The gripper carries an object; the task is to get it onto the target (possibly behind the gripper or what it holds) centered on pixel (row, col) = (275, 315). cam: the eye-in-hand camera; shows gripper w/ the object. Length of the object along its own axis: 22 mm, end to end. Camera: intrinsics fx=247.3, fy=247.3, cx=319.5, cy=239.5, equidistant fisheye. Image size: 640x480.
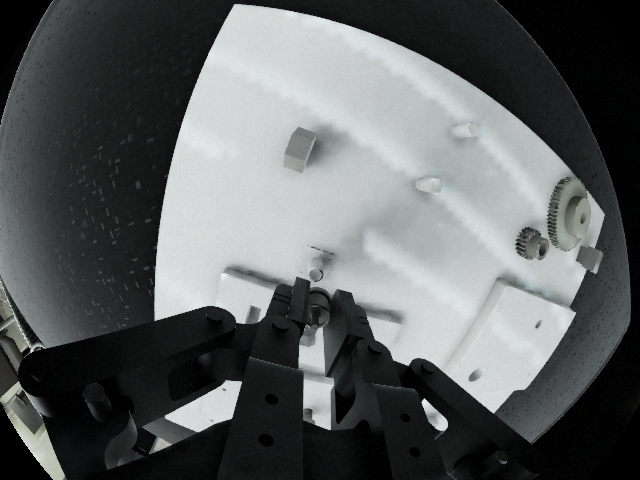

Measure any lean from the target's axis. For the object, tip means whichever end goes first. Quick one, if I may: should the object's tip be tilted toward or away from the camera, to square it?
Away
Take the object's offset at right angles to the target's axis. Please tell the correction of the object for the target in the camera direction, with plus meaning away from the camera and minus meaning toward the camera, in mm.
-9.4 mm
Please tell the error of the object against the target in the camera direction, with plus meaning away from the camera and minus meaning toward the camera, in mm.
+9.4 mm
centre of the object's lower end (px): (316, 299)
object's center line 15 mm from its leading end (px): (315, 317)
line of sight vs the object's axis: 32°
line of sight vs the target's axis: 24°
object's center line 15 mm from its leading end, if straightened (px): (316, 315)
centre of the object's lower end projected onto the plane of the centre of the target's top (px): (316, 291)
